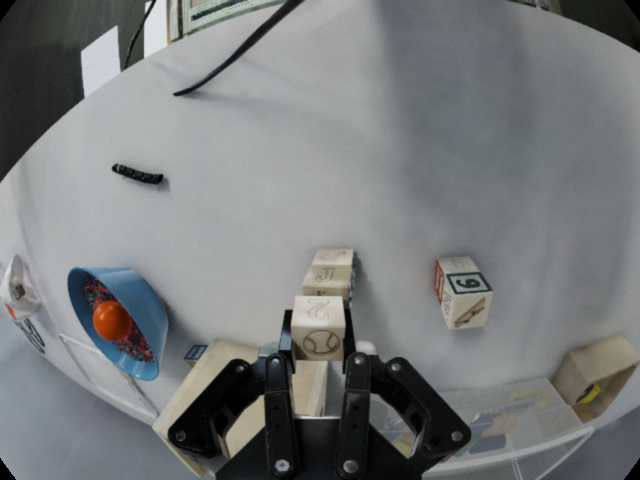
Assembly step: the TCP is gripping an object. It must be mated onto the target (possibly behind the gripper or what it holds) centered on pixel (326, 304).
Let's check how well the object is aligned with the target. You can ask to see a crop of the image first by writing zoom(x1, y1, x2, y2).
zoom(260, 270, 370, 380)
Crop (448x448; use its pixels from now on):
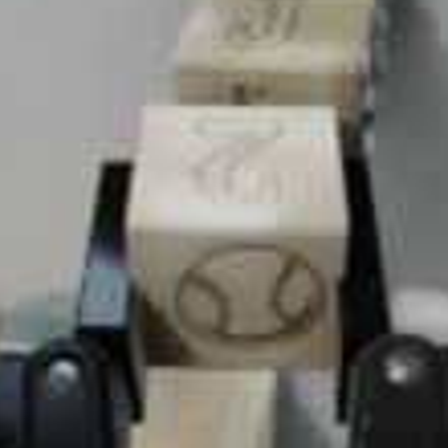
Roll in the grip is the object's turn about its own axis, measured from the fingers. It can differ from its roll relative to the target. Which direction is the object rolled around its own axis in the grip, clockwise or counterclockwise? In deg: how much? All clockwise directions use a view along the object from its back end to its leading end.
clockwise, 2 degrees
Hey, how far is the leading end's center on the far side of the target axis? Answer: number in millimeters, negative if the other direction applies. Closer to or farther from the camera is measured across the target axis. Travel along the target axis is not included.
5.1
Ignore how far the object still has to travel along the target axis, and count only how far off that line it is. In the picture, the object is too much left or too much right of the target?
Too much left
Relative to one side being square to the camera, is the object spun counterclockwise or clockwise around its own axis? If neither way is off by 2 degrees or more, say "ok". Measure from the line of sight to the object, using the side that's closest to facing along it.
ok
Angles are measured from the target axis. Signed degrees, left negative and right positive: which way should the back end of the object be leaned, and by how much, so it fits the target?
-10°
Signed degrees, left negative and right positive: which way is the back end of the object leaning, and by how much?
+10°
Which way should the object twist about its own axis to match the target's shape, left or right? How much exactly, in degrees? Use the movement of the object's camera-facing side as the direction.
left, 5 degrees
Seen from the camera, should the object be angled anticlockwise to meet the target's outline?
Yes
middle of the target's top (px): [268, 142]
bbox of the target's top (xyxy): [167, 61, 364, 216]
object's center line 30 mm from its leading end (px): [236, 304]
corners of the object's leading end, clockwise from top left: [142, 100], [336, 102], [326, 244], [149, 242]
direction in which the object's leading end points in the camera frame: [0.00, -0.38, 0.93]
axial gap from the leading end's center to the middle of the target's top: 4.7 mm
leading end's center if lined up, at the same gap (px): [264, 158]
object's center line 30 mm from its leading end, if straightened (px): [200, 301]
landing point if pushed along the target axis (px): [243, 160]
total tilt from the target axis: 10 degrees
